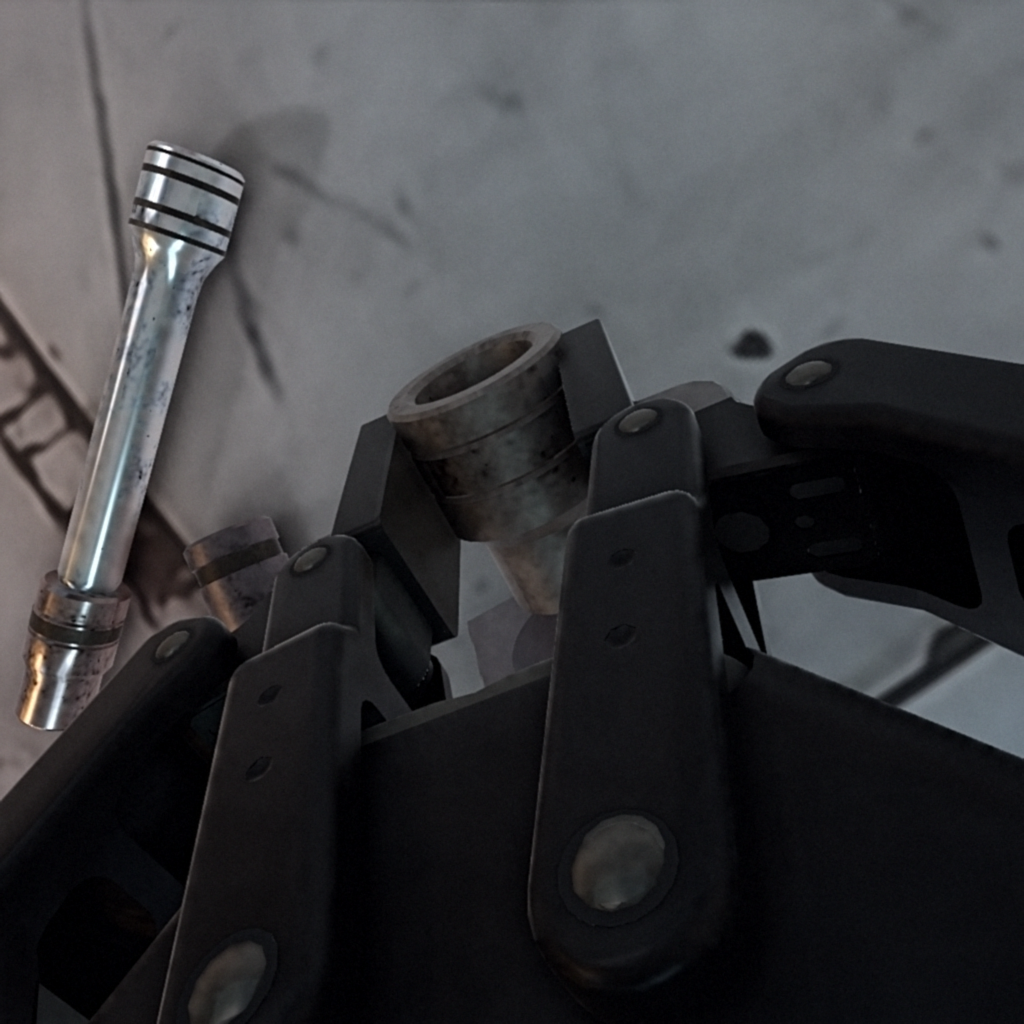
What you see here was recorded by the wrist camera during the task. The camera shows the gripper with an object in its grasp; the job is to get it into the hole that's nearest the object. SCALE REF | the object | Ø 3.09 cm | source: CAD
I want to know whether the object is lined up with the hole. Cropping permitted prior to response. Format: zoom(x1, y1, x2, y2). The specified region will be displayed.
zoom(350, 330, 830, 810)
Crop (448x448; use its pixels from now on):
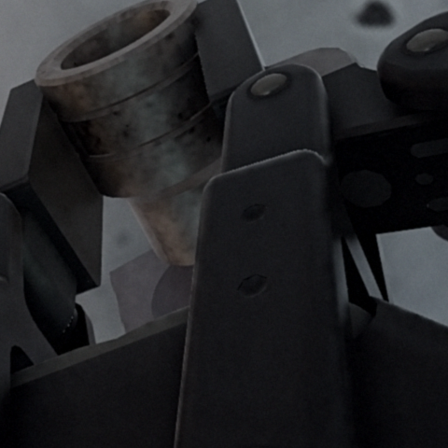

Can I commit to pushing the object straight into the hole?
No. Swing the object's rear end 2° to the left and 4° nearer to the camera, pivoting on its leading end. Shift the object 2.8 mm to the left. Then push it straight in.

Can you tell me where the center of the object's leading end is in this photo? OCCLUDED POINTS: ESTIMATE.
(210, 229)

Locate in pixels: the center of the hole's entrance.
(222, 279)

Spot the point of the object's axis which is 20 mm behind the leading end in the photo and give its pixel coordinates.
(167, 143)

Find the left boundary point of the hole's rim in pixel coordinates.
(153, 318)

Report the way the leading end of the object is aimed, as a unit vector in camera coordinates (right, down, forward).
[0.43, 0.81, 0.40]

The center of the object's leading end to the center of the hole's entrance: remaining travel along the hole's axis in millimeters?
11.9 mm

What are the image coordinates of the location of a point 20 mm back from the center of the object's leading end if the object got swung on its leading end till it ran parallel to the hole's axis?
(165, 148)

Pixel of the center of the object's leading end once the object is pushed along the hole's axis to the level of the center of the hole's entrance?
(234, 272)

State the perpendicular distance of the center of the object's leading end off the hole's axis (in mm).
2.8
